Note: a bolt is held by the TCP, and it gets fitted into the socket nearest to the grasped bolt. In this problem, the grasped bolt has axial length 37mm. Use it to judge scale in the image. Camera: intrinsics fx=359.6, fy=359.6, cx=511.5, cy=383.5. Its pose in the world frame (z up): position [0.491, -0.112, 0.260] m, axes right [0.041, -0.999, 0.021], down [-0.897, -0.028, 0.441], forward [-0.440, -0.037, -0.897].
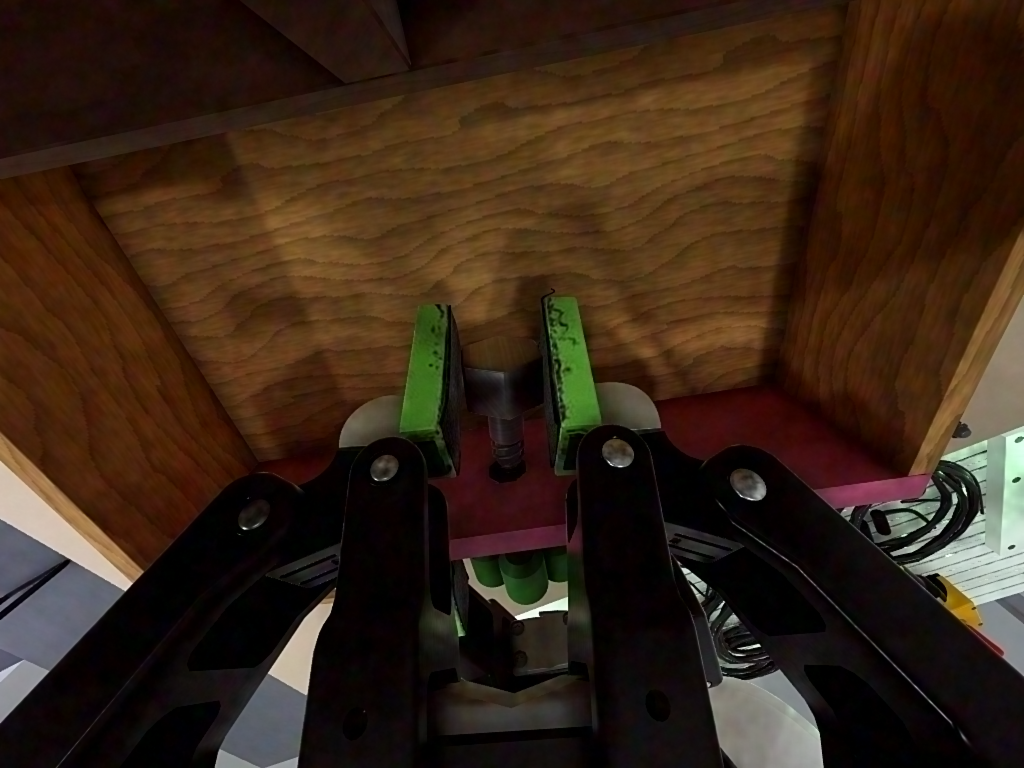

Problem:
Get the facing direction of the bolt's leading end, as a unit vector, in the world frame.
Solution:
[-0.99, -0.10, -0.05]

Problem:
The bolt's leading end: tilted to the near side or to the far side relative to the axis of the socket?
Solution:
Far side

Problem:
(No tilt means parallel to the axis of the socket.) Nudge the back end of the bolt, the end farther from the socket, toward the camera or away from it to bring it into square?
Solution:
Away from it

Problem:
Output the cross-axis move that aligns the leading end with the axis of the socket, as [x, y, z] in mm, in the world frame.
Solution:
[-0.2, 1.1, -1.5]

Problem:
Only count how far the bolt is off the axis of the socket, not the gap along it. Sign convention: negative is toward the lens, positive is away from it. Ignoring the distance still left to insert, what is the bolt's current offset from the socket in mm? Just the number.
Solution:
-1.6

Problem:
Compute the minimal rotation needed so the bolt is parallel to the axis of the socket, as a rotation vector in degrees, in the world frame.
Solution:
[0, 1, 6]

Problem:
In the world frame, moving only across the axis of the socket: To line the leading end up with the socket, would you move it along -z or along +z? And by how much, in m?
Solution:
-z, 0.0015 m

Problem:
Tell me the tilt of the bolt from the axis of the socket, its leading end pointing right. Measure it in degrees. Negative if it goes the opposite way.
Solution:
-6

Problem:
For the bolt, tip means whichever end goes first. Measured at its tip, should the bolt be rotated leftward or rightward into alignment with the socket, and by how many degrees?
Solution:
Rightward, 6°

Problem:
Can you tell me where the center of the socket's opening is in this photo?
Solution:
[507, 467]

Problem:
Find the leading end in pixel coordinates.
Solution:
[509, 463]

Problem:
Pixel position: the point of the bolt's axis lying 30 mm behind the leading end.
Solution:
[502, 375]

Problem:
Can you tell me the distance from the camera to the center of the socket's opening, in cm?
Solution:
11.3 cm

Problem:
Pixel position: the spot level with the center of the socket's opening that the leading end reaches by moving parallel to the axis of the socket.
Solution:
[510, 469]
